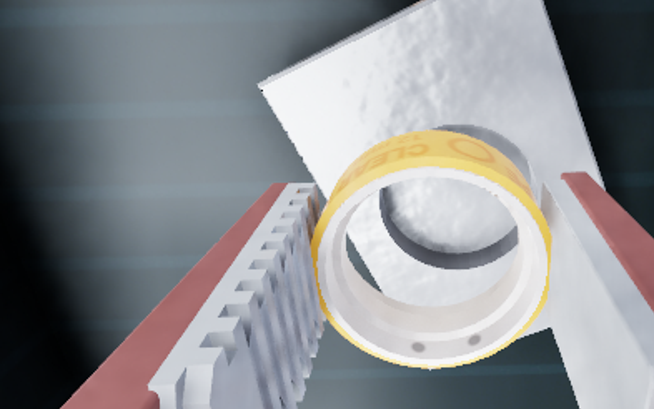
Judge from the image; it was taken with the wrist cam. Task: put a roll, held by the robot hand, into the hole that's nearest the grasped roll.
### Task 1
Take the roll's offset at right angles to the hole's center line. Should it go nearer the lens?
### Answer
No

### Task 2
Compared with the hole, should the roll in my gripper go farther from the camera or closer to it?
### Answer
It should go farther from the camera.

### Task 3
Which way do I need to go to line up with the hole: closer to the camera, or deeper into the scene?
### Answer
Deeper into the scene.

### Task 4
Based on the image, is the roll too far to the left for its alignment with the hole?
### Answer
Yes

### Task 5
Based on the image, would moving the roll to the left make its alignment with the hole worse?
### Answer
Yes

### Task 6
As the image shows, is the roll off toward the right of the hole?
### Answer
No
